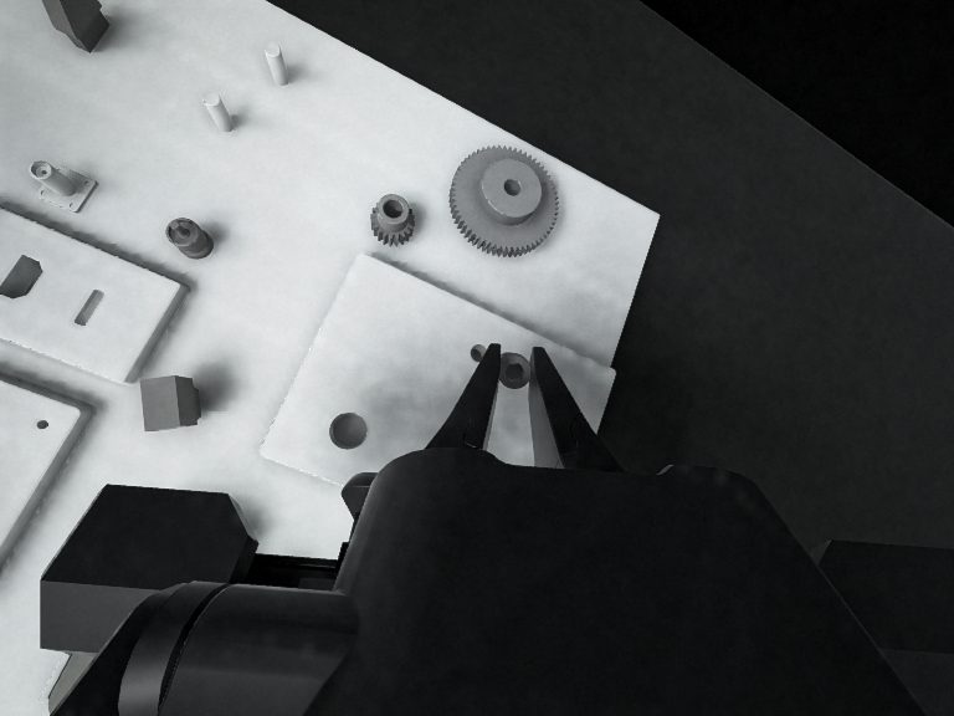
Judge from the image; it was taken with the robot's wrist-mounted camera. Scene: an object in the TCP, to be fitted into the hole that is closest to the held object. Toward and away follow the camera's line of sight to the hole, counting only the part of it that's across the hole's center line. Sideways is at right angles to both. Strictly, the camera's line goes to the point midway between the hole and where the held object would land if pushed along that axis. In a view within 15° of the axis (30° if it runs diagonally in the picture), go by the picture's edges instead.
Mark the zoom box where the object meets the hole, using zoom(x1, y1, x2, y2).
zoom(440, 270, 570, 400)
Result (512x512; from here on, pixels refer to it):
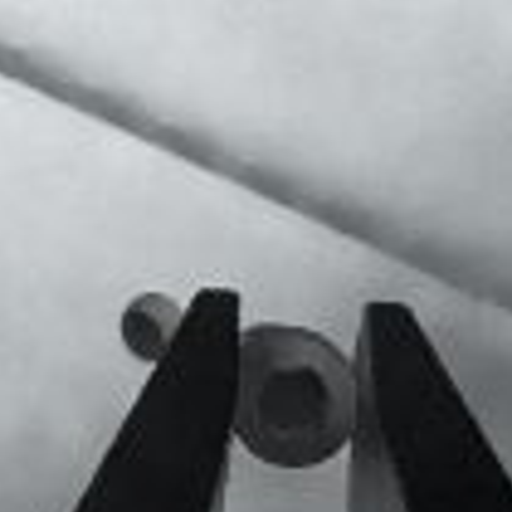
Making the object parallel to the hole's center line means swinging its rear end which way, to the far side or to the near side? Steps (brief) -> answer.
Leading end at (266, 356)
20 mm back along its center line: (286, 388)
If it were straight, that would be at (325, 331)
The difference has a component of 56.8 px to the near side
At about 9.46 px/mm, that's 56.8 / 9.46 = 6.0 mm
Its rear end leans asin(6.0 / 20) = 17° that way, so its leading end points to the far side
=> Far side
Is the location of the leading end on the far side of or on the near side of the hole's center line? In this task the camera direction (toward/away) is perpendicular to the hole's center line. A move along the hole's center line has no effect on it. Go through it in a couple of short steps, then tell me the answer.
Leading end at (266, 356), hole at (155, 327)
Gap along the axis ≈ 30.4 mm
Pushed straight in, it lands at (198, 385)
Its miss has a component of 11.0 px to the far side
Scale that way ≈ 7.39 px/mm
Offset = 11.0 / 7.39 = 1.5 mm
=> Far side
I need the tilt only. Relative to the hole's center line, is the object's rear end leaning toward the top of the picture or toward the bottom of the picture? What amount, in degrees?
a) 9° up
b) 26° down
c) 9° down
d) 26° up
c
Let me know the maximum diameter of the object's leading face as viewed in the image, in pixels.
74
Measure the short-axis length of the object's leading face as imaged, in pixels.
71
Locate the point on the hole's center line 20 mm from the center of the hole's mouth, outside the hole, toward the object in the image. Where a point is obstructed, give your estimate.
(193, 303)
